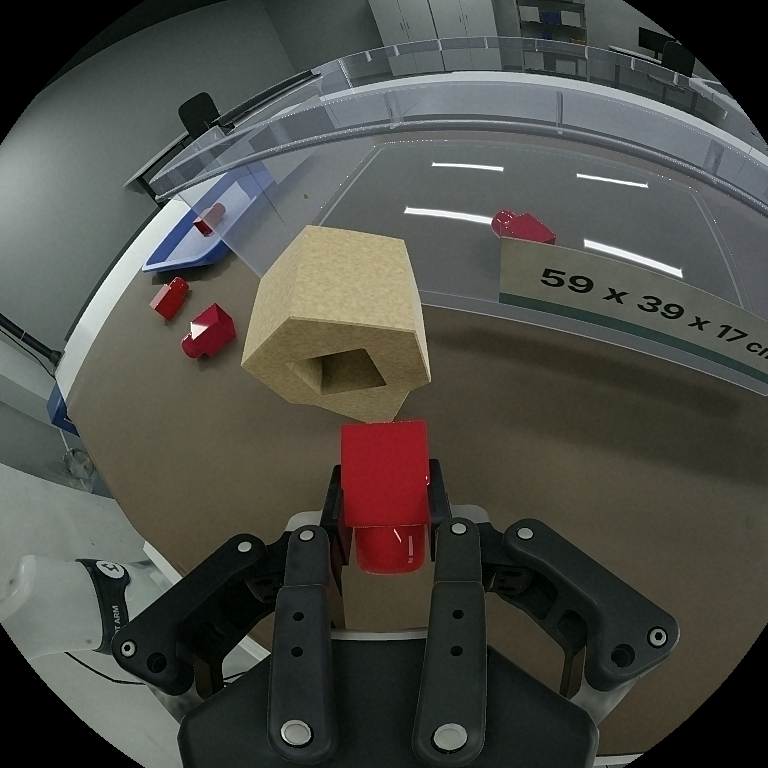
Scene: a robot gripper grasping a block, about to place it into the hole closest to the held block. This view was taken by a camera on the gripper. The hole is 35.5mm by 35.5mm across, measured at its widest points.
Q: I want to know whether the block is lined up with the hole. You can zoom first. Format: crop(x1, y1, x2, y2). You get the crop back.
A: crop(180, 250, 570, 640)
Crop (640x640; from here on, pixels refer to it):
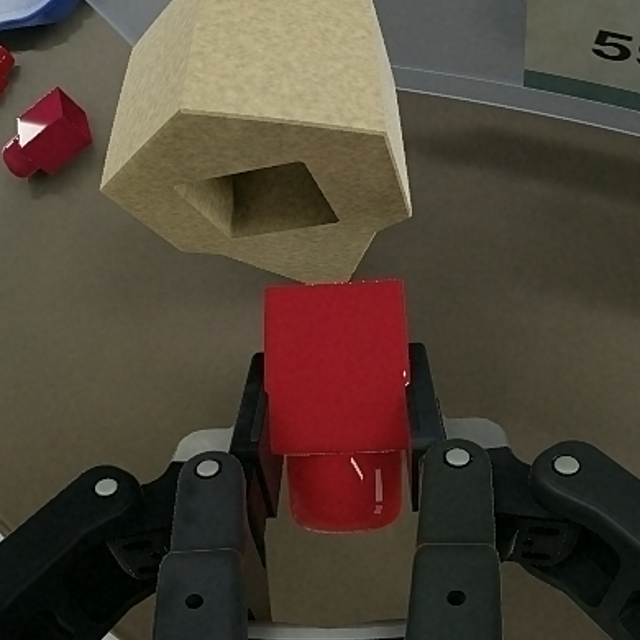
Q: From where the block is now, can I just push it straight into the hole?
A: No. Twist the block 10° counterclockwise, as seen from its back end. Shift the block 19.8 mm left and 1.8 mm towards the camera. Then push it straight in.
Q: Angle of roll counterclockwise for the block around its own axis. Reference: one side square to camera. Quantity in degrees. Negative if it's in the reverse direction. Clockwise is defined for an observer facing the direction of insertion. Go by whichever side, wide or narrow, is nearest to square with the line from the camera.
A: 4
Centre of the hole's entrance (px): [260, 205]
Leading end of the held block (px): [337, 301]
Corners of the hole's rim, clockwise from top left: [171, 186], [302, 160], [340, 222], [230, 238]
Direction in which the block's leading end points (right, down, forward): [-0.04, -0.91, 0.41]
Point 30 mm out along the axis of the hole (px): [259, 312]
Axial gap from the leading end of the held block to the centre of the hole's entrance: 26.7 mm
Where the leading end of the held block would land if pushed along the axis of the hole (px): [333, 207]
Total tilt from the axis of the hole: 1°
